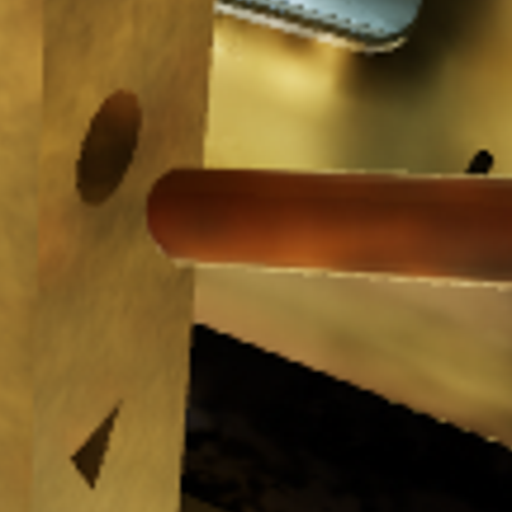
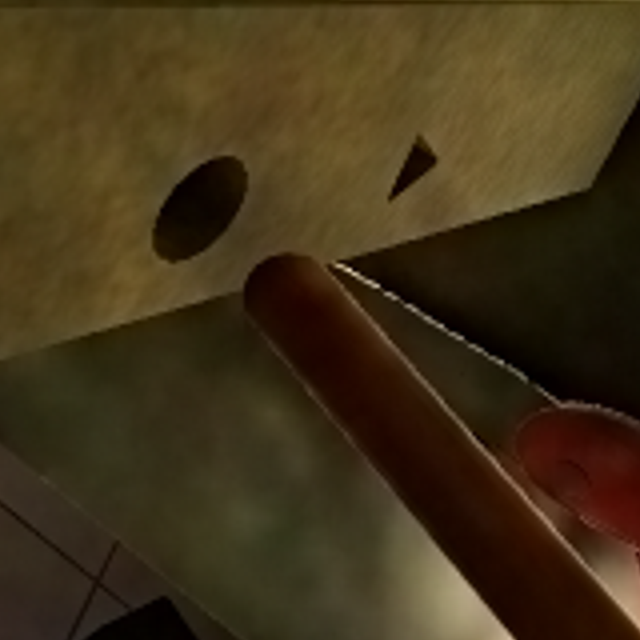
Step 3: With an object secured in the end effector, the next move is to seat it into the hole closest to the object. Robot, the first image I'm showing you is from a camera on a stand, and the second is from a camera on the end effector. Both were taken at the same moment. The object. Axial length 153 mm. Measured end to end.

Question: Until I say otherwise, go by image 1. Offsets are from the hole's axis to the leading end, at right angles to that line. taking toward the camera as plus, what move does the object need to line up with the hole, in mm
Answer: -0.7 mm
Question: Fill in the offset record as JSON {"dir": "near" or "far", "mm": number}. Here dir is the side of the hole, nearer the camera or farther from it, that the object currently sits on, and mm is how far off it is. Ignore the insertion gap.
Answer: {"dir": "near", "mm": 0.7}
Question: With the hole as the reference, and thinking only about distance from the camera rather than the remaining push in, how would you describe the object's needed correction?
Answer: Further from the camera
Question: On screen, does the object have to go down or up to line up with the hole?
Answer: Up
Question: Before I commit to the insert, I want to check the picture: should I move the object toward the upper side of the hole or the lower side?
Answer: Move it toward the upper side in the picture.
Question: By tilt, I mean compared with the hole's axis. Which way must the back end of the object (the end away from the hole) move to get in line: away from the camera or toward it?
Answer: Away from the camera
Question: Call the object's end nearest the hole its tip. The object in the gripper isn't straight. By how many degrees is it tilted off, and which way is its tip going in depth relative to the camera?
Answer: 12°, tip away from the camera
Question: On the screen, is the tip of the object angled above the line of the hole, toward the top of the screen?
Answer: No
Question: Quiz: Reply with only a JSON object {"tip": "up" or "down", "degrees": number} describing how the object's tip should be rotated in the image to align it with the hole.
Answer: {"tip": "up", "degrees": 14}
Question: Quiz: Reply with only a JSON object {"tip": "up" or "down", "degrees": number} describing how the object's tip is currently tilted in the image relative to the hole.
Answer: {"tip": "down", "degrees": 14}
